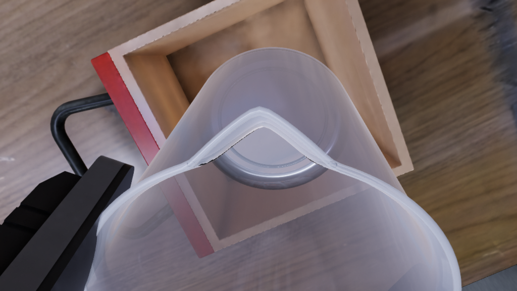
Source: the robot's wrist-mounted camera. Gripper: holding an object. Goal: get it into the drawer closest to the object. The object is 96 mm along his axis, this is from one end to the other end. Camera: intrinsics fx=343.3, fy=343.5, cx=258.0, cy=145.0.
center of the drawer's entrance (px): (269, 113)
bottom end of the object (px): (272, 120)
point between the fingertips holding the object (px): (271, 237)
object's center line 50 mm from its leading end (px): (270, 184)
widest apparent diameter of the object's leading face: 134 px
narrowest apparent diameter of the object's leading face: 122 px
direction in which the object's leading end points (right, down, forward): [0.05, -0.48, 0.88]
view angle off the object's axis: 24°
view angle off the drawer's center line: 10°
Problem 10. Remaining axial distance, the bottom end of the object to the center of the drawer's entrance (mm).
Unclear when looking along the axis: about 0 to 18 mm. A side view would help.
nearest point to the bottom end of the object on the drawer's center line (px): (271, 117)
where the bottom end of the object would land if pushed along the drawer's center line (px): (270, 116)
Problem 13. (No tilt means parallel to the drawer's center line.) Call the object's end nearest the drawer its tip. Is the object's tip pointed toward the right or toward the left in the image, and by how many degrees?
Toward the right, 5°
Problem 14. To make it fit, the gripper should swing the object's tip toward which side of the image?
Left
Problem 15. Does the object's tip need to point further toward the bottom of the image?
Yes
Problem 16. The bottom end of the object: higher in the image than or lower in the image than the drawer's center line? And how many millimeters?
lower, 1.5 mm
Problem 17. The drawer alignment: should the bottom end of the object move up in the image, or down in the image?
up
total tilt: 15°
